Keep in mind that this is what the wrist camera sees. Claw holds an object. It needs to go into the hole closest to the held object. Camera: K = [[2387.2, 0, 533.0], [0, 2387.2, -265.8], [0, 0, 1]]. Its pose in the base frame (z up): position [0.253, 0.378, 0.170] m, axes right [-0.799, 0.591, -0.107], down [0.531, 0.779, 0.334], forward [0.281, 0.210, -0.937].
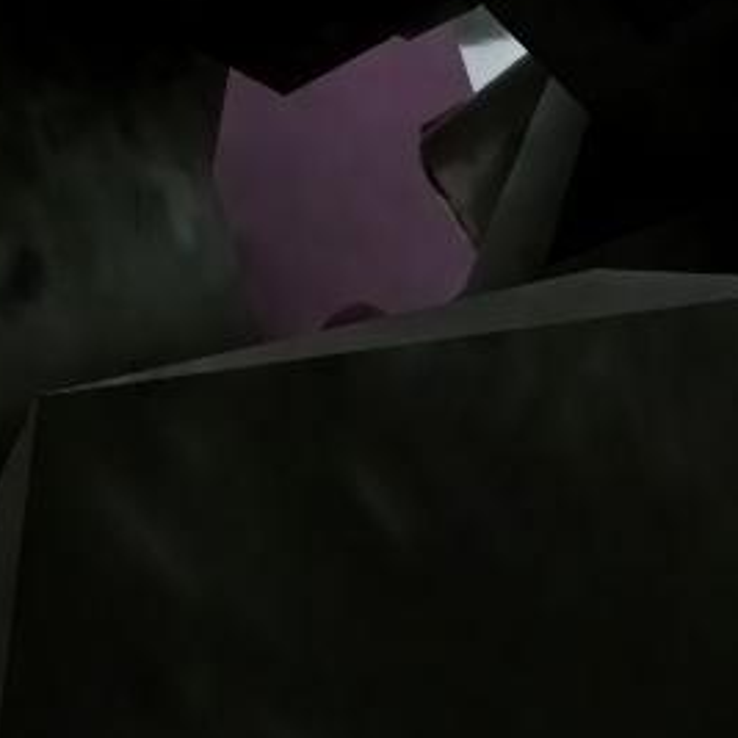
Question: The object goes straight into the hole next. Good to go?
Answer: No. Swing the object's rear end 5° toward the bottom of the picture and 15° nearer to the camera, pivoting on its leading end. Move the object 8 mm toward the bottom of the picture. Then guide it straight in.

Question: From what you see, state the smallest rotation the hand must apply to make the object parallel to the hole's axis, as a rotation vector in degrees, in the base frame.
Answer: [0, 16, 2]

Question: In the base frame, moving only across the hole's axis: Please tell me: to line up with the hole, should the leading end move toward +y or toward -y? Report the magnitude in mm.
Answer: +y, 7 mm

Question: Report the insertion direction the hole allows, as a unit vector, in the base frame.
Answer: [1.00, 0.00, 0.00]

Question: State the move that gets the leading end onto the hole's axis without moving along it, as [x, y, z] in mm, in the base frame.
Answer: [0.0, 7.1, 3.2]

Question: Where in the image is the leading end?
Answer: [479, 231]

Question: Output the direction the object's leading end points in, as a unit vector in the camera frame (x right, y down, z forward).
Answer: [-0.81, 0.58, 0.00]

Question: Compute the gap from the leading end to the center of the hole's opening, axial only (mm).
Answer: 11 mm

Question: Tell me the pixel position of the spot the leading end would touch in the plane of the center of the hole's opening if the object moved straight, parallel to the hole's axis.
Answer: [342, 312]

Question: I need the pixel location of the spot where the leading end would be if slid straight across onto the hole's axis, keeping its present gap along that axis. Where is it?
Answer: [543, 346]
